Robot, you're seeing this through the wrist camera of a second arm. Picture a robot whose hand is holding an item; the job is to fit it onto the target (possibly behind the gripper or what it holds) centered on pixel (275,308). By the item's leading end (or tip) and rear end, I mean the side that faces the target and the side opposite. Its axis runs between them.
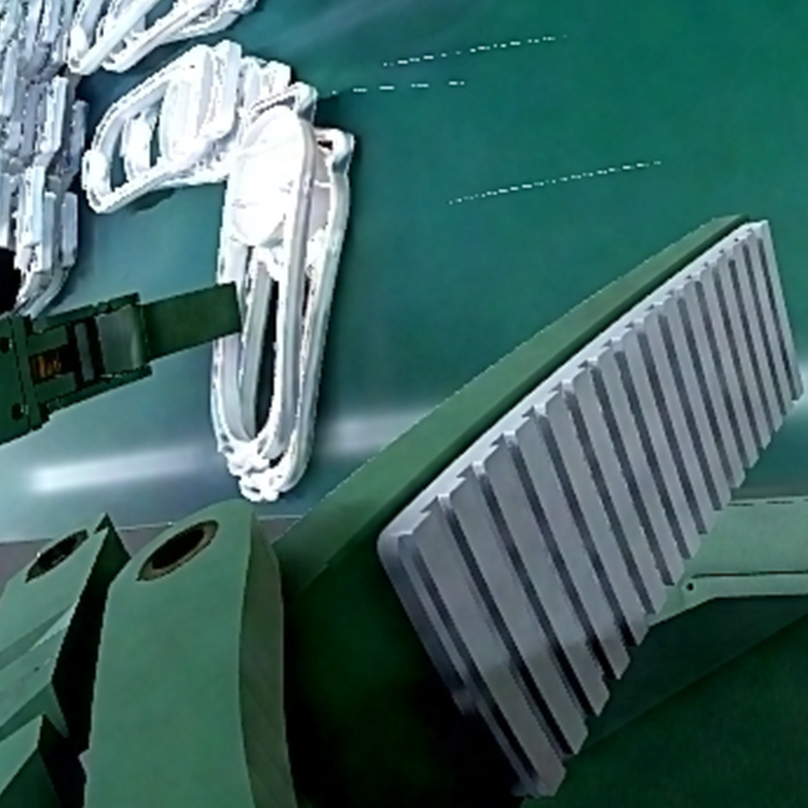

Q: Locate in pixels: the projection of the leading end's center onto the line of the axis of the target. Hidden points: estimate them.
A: (267, 307)

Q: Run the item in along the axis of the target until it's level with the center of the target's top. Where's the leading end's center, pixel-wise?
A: (279, 283)

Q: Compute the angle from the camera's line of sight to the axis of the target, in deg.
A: 54°

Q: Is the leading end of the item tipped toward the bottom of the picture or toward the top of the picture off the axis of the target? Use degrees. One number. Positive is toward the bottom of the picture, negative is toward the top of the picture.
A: 4

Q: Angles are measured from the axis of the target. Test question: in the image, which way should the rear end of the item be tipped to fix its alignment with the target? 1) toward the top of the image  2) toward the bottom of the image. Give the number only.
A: 2

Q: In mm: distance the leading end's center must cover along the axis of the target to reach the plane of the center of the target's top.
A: 5 mm

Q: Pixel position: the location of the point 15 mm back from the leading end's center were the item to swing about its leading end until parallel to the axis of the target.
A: (247, 280)

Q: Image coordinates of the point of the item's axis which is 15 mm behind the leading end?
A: (248, 277)

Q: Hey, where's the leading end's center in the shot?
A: (271, 282)

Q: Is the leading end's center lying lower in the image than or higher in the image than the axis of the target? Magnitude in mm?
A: Higher, 11 mm

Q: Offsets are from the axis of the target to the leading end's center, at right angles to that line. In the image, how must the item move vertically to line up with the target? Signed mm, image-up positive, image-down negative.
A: -11 mm
